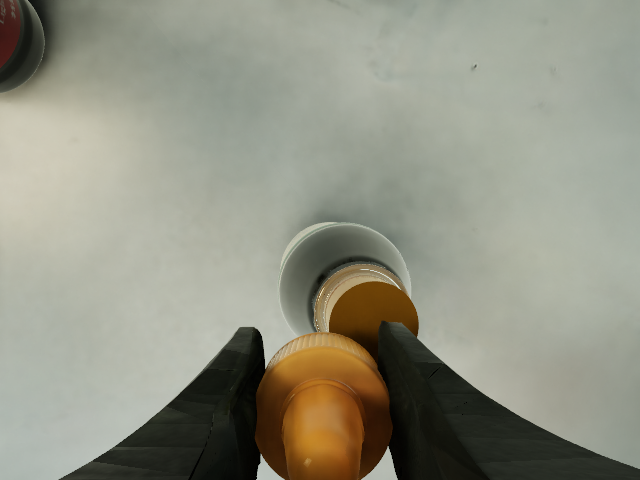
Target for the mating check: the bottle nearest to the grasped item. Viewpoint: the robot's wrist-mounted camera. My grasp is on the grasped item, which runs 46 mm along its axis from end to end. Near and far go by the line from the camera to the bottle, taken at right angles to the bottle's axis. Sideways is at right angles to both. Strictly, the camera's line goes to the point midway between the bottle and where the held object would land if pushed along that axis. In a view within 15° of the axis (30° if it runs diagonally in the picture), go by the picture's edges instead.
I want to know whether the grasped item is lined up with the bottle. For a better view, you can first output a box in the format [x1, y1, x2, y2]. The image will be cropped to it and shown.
[130, 100, 510, 480]
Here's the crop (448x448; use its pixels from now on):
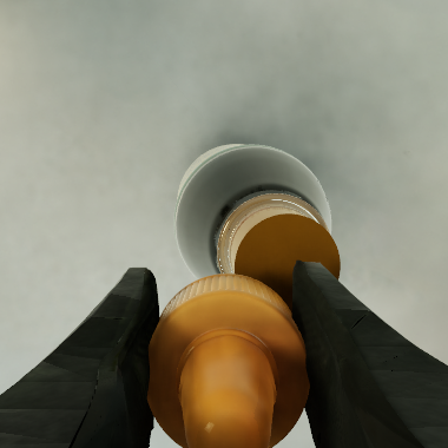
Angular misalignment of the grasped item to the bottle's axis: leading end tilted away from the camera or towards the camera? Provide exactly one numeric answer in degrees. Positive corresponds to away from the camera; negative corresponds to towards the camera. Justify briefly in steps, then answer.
If it were straight, the grasped item would be seen about 21° from end-on
It's seen about 15° from end-on
Its tail end leans 21 - 15 = 6° towards the camera, so its leading end points away from the camera
So: 6
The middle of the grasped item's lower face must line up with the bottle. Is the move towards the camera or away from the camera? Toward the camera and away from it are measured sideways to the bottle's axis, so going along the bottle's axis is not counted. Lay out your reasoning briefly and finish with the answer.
Leading end at (226, 347), bottle at (287, 266)
Gap along the axis ≈ 13.3 mm
Pushed straight on, it lands at (222, 326)
Its miss has a component of 26.8 px away from the camera
Scale that way ≈ 4.18 px/mm
Offset = 26.8 / 4.18 = 6.4 mm
So: Towards
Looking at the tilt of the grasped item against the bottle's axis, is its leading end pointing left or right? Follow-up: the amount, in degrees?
Right, 1 deg
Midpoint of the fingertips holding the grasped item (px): (224, 301)
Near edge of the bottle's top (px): (266, 217)
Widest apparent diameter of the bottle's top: 108 px
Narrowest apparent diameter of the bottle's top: 104 px
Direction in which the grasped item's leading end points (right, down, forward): [0.00, 0.05, 1.00]
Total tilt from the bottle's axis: 7 deg
